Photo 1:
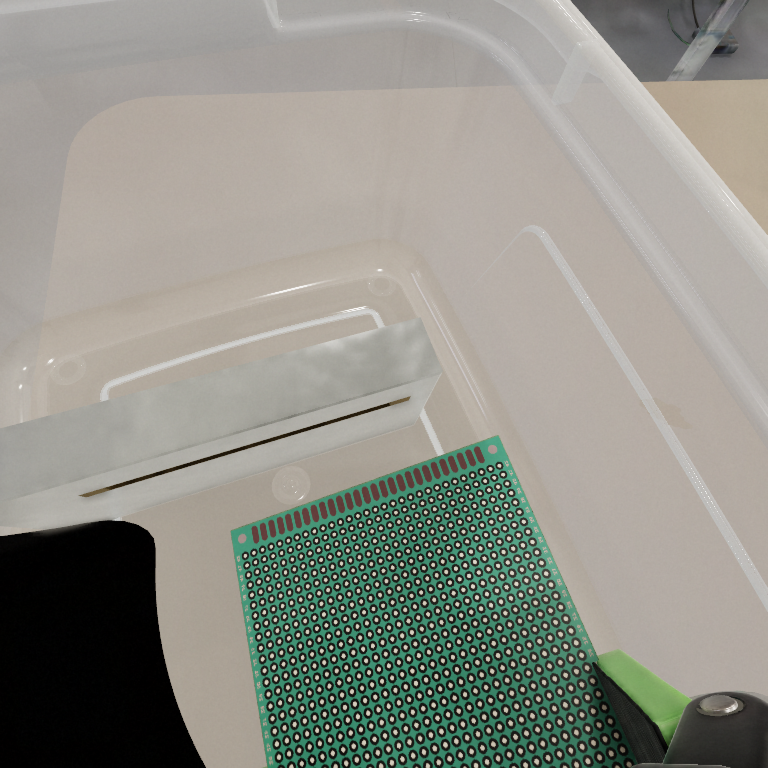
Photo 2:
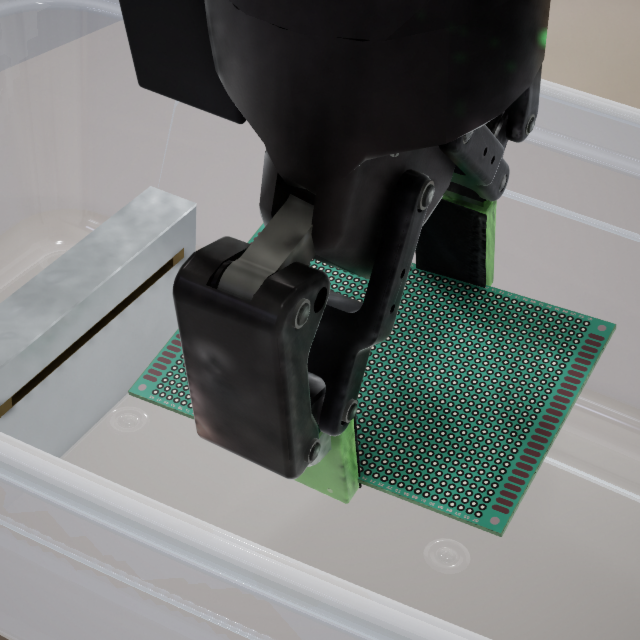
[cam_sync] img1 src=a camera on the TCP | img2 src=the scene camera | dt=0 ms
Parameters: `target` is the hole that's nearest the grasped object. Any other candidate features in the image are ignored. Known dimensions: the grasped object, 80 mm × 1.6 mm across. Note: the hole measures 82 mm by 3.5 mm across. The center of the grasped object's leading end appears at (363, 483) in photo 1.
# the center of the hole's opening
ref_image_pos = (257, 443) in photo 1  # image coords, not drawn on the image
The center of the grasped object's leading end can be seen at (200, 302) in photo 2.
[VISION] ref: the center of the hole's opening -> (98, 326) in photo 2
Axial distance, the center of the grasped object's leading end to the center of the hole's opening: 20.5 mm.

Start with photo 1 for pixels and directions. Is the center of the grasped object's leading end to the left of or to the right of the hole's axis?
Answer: Right
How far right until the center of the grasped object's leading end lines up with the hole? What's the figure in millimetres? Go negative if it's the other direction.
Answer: -25.5
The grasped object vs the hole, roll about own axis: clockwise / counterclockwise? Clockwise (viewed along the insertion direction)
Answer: Counterclockwise
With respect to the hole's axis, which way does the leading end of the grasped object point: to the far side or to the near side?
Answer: Far side
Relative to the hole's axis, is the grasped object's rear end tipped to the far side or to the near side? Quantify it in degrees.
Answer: Near side, 5°
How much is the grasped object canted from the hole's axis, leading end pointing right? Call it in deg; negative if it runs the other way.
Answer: 2
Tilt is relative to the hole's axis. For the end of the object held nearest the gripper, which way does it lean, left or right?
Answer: left
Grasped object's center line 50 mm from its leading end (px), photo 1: (423, 687)
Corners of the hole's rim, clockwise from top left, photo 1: (103, 488), (391, 402), (390, 405), (110, 489)
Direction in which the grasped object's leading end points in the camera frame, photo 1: [-0.30, -0.86, 0.41]
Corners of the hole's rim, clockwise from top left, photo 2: (11, 397), (173, 257), (173, 266), (12, 406)
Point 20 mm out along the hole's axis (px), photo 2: (152, 350)
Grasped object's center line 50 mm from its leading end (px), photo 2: (340, 349)
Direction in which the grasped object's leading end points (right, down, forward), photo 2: [-0.86, -0.29, 0.42]
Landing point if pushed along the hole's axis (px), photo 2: (146, 280)
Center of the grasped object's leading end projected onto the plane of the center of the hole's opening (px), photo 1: (342, 416)
